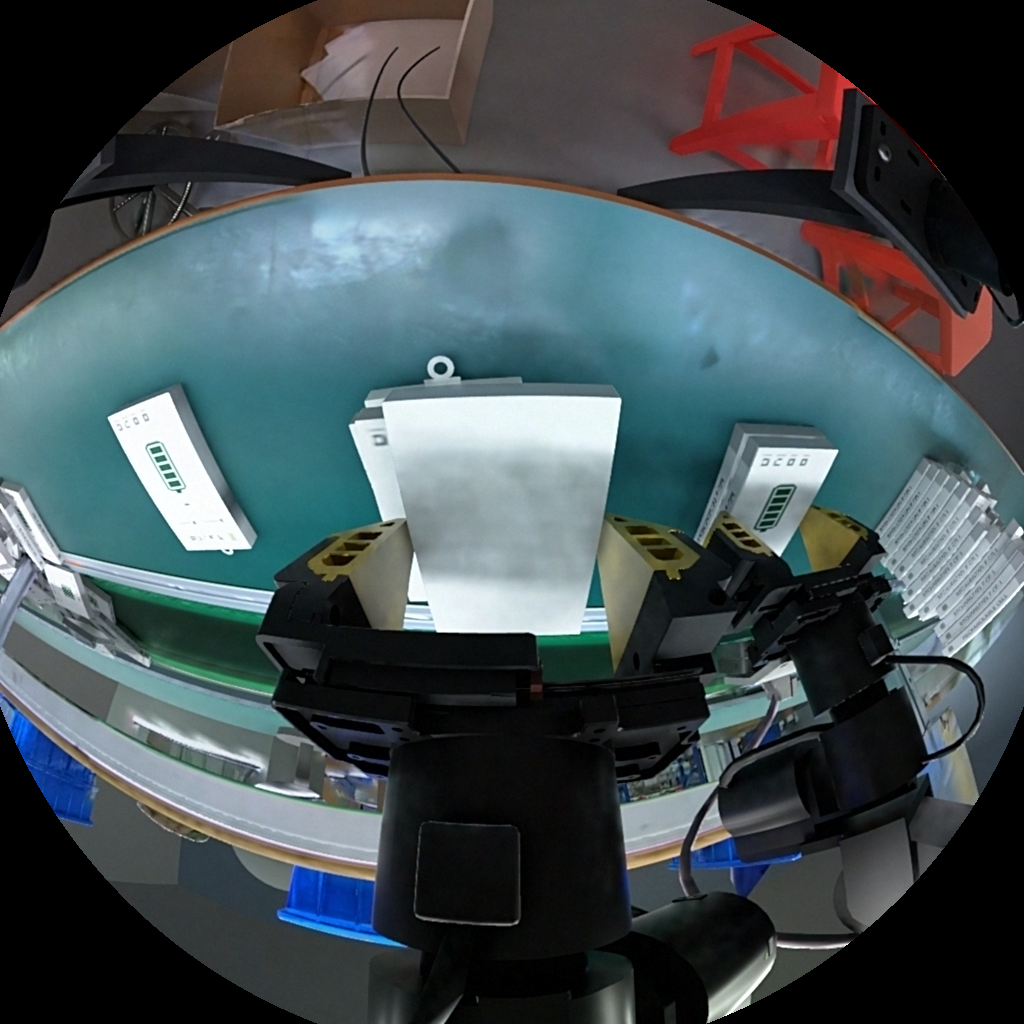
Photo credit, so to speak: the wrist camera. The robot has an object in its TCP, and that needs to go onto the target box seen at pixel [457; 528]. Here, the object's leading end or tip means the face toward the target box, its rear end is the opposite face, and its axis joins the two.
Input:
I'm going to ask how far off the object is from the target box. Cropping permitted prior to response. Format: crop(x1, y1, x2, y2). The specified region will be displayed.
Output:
crop(290, 210, 760, 680)
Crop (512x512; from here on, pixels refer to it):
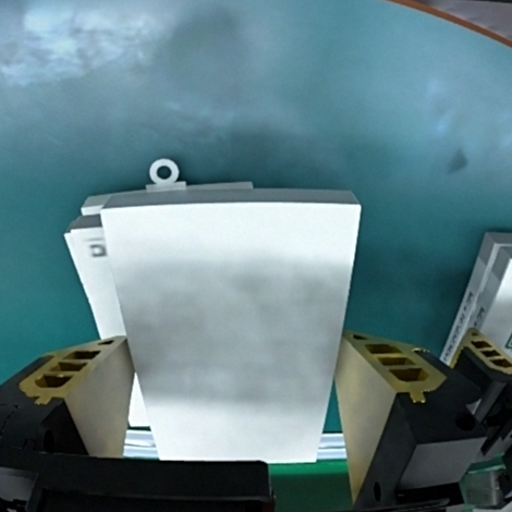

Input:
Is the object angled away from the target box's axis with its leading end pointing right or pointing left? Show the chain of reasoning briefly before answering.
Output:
Leading end at (234, 346)
10 mm back along its center line: (234, 364)
If it were straight, that would be at (235, 365)
The difference has a component of 1.6 px left
At about 2.59 px/mm, that's 1.6 / 2.59 = 0.6 mm
Its rear end leans asin(0.6 / 10) = 3° that way, so its leading end points right
So: right

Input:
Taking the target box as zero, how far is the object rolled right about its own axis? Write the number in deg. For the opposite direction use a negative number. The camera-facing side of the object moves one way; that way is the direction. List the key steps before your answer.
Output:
Across its leading end, its midline runs from (140, 347) to (330, 345)
Matched to the target box, that would run from (140, 346) to (330, 346)
So it's rolled about 1° left
So: -1

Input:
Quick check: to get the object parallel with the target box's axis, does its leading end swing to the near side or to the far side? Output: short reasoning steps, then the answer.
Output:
Leading end at (234, 346)
10 mm back along its center line: (234, 364)
If it were straight, that would be at (235, 365)
The difference has a component of 1.1 px to the near side
At about 1.76 px/mm, that's 1.1 / 1.76 = 0.6 mm
Its rear end leans asin(0.6 / 10) = 3° that way, so its leading end points to the far side
So: near side

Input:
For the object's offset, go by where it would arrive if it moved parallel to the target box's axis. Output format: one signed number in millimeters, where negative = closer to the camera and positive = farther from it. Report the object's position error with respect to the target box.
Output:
-21.7

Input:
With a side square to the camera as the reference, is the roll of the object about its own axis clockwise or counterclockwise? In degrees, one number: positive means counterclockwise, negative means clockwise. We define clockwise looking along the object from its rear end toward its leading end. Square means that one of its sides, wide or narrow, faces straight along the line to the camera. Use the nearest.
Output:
+3

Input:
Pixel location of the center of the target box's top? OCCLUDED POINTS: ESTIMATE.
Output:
(182, 347)

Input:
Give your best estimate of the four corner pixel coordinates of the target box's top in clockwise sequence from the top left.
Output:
(69, 229), (271, 218), (260, 423), (130, 426)

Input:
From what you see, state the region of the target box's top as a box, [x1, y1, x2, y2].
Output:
[69, 218, 271, 426]

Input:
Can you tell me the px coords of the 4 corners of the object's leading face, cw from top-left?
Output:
(110, 194), (351, 190), (313, 441), (163, 441)

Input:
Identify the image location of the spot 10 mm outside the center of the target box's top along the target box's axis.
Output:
(181, 362)

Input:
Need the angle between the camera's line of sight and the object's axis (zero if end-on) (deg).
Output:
41

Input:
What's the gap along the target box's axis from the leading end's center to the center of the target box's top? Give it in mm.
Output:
21.3 mm

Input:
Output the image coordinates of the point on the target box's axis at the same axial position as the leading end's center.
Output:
(180, 381)

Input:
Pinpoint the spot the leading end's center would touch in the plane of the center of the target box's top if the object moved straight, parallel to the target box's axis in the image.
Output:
(232, 312)
